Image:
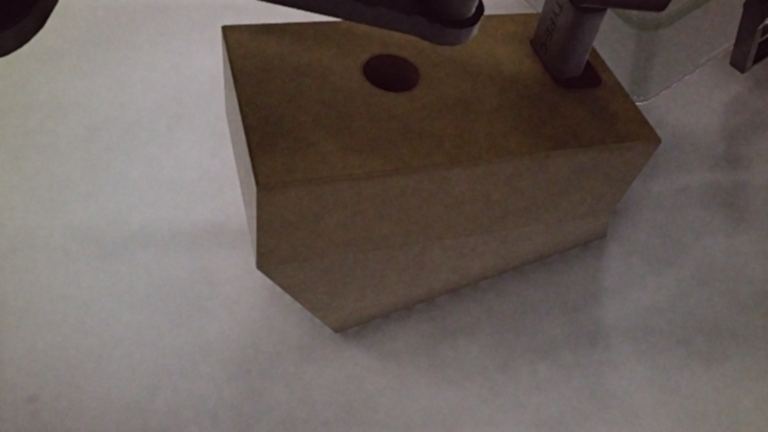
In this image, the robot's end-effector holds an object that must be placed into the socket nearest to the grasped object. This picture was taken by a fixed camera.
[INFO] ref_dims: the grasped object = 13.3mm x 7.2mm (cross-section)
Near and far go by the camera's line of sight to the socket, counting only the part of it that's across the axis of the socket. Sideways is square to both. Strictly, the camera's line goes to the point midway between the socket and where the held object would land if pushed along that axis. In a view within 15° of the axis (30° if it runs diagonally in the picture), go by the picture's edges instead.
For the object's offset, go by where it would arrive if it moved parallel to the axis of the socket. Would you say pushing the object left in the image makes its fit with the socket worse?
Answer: Yes

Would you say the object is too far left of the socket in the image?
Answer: Yes

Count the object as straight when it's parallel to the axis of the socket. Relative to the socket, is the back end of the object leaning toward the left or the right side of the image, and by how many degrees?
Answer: Toward the left side, 4 degrees

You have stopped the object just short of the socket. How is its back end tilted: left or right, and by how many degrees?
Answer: Left, 4°

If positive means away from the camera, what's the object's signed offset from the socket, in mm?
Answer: -2 mm

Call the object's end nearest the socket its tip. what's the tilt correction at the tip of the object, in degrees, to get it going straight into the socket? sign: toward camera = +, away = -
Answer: +3°

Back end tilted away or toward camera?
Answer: toward
